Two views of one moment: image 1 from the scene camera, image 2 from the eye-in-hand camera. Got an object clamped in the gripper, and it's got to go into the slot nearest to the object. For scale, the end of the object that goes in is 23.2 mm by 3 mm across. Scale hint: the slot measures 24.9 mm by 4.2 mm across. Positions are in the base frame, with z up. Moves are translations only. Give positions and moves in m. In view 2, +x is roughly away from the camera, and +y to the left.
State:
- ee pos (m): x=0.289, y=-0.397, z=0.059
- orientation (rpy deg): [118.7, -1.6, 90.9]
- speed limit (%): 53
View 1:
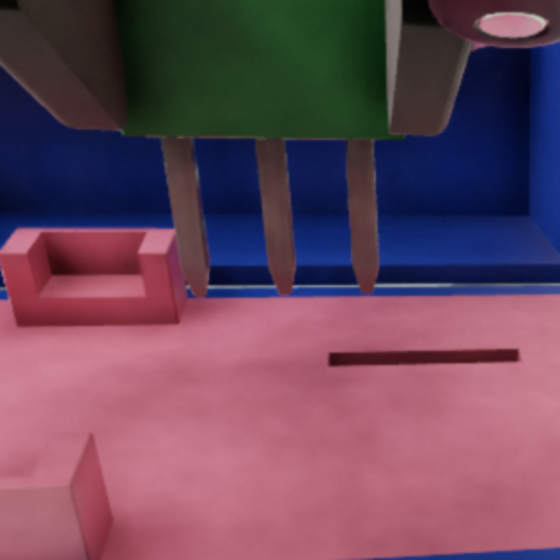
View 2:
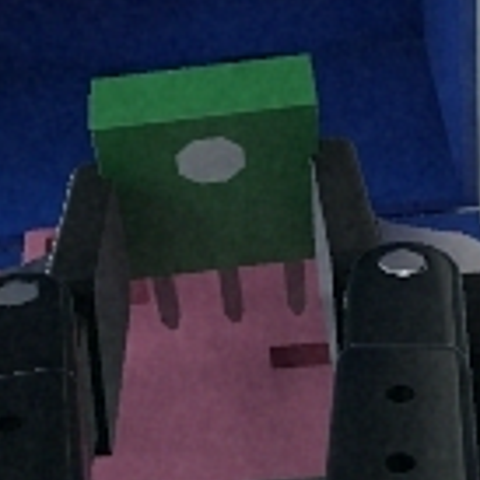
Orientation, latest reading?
[118.7, -1.6, 90.9]
